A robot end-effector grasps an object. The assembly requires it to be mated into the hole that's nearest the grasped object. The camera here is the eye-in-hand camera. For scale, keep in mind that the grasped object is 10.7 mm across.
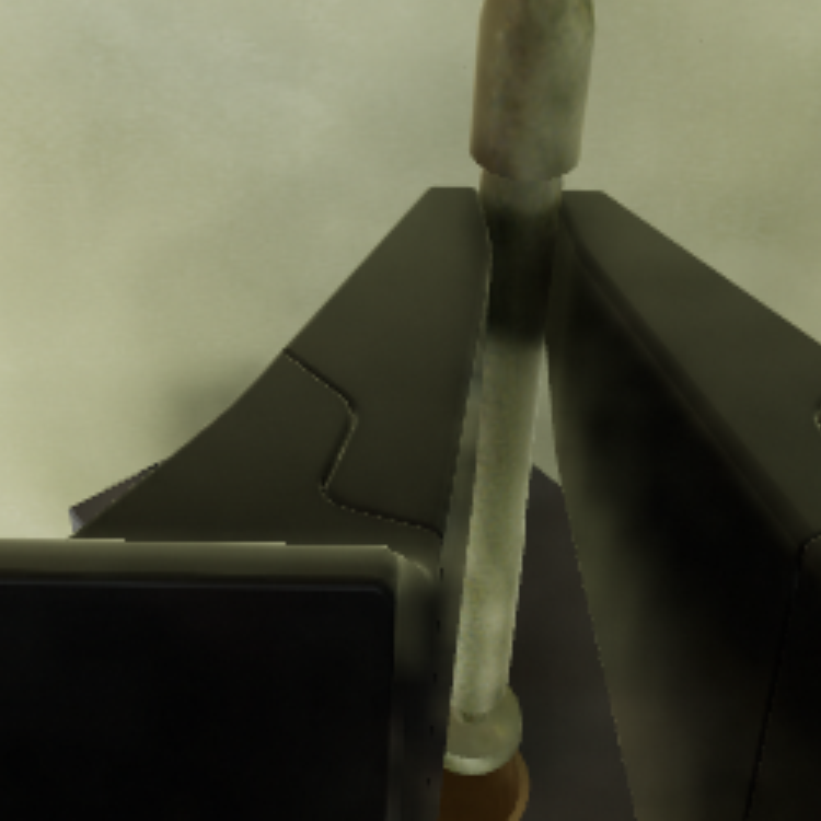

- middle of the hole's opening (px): (456, 783)
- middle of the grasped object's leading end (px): (467, 736)
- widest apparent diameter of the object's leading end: 102 px
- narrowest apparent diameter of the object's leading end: 90 px
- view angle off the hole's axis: 35.3°
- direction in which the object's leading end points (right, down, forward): [-0.04, 0.86, 0.51]
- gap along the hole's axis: 1.2 mm
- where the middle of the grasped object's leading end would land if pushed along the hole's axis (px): (467, 743)
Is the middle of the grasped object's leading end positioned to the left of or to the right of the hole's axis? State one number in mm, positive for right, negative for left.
1.3
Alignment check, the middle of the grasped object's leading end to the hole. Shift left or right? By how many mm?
left, 1.3 mm
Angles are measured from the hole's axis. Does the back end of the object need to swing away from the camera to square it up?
Yes
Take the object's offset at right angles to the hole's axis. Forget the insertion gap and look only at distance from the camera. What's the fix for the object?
Move it toward the camera.
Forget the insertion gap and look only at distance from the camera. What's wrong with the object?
Too far from the camera.
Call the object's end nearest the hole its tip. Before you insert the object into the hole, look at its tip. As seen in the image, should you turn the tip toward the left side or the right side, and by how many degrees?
The right side, 4.7 degrees
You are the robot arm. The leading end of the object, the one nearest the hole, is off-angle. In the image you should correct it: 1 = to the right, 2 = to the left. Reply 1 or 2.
1
